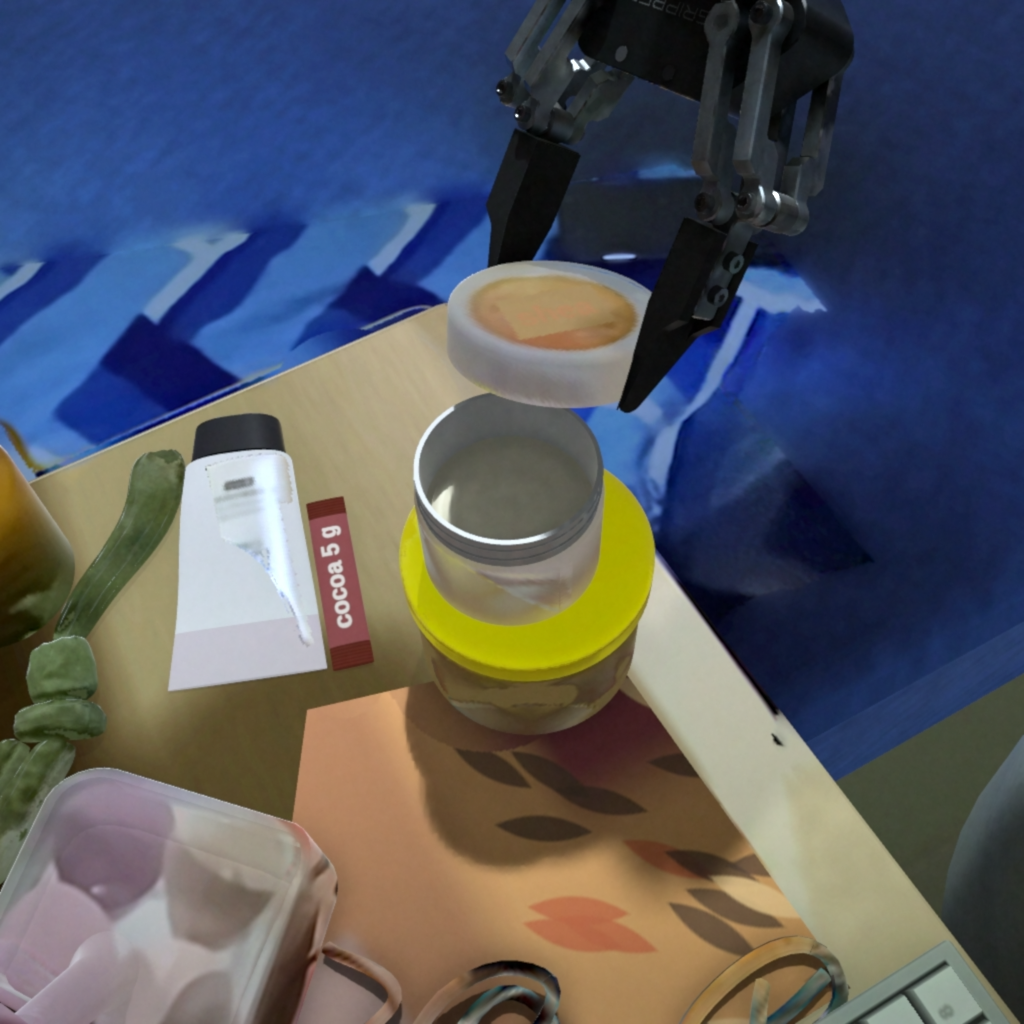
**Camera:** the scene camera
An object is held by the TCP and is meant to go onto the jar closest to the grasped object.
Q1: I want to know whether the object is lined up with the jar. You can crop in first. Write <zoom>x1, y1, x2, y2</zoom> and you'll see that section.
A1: <zoom>360, 230, 790, 660</zoom>
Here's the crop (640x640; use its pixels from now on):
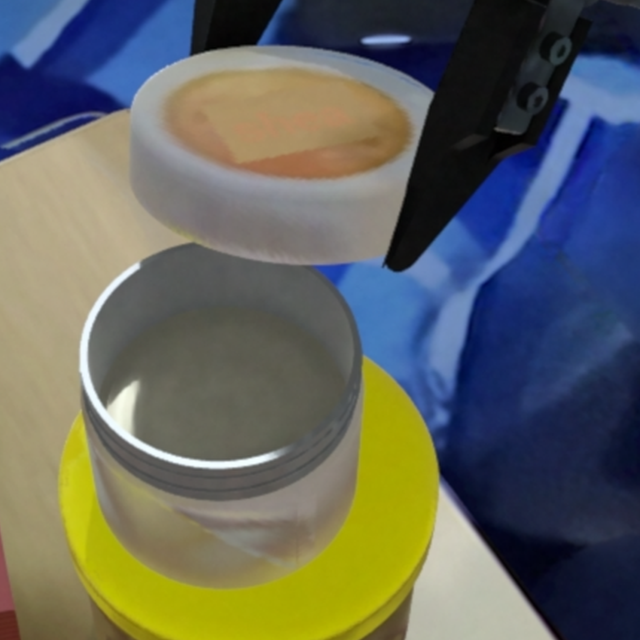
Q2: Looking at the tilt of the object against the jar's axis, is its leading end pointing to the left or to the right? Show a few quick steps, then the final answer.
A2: Leading end at (289, 180)
10 mm back along its center line: (293, 138)
If it were straight, that would be at (289, 148)
The difference has a component of 4.1 px to the right
At about 4.75 px/mm, that's 4.1 / 4.75 = 0.9 mm
Its top leans asin(0.9 / 10) = 5° that way, so its leading end points to the left
=> Left
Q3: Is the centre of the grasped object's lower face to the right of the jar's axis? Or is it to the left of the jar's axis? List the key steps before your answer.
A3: Leading end at (289, 180), jar at (220, 348)
Gap along the axis ≈ 25.4 mm
Pushed straight on, it lands at (288, 255)
Its miss has a component of 69.7 px to the right
Scale that way ≈ 4.47 px/mm
Offset = 69.7 / 4.47 = 15.6 mm
=> Right
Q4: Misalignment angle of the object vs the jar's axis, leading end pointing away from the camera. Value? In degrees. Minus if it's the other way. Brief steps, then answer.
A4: If it were straight, the object would be seen about 42° from end-on
It's seen about 61° from end-on
Its top leans 61 - 42 = 19° further from the camera, so its leading end points nearer to the camera
=> -19
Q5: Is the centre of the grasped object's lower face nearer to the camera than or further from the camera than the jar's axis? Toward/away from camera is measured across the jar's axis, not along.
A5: Further
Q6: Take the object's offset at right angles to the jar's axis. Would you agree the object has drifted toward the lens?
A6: No
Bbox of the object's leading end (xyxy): [128, 107, 448, 266]
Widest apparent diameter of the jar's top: 280 px
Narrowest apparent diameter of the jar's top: 227 px
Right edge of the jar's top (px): (361, 345)
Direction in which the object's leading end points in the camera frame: [-0.06, 0.80, 0.60]
